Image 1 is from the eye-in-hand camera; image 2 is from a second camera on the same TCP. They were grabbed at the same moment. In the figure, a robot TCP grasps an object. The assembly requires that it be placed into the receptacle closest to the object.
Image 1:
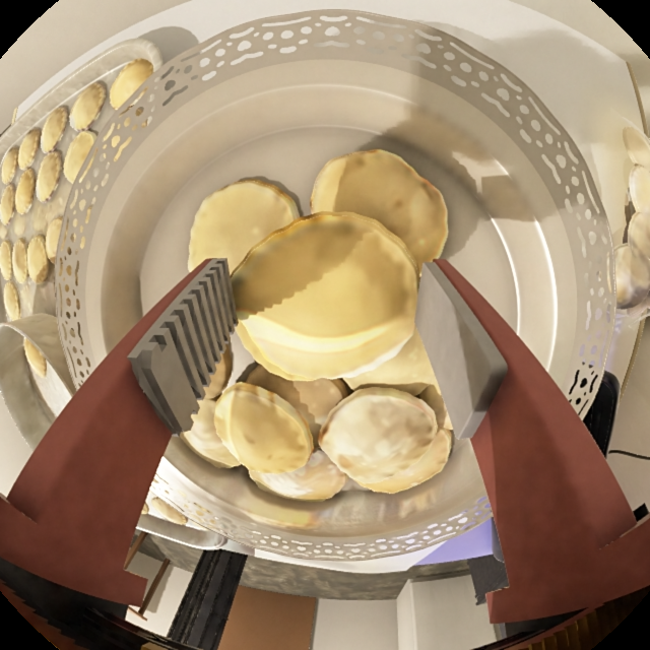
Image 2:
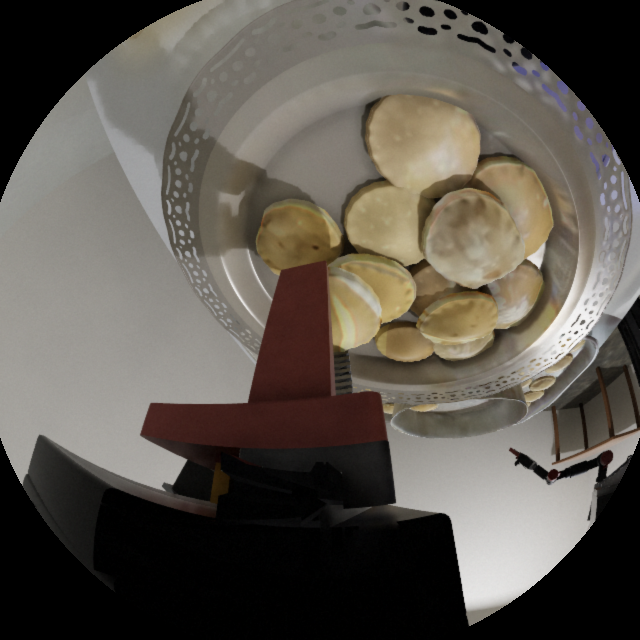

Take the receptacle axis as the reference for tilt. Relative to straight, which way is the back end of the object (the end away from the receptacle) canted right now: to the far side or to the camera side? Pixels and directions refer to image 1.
Far side
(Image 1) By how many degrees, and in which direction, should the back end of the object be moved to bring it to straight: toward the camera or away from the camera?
4.0°, toward the camera
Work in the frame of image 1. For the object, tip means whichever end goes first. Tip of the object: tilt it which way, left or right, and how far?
5.1° to the right
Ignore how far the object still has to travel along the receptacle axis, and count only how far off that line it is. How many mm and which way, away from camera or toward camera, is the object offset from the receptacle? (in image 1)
23 mm toward the camera.
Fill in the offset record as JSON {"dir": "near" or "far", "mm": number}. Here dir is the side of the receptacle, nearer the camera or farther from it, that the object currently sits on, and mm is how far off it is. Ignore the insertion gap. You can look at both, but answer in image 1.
{"dir": "near", "mm": 23}
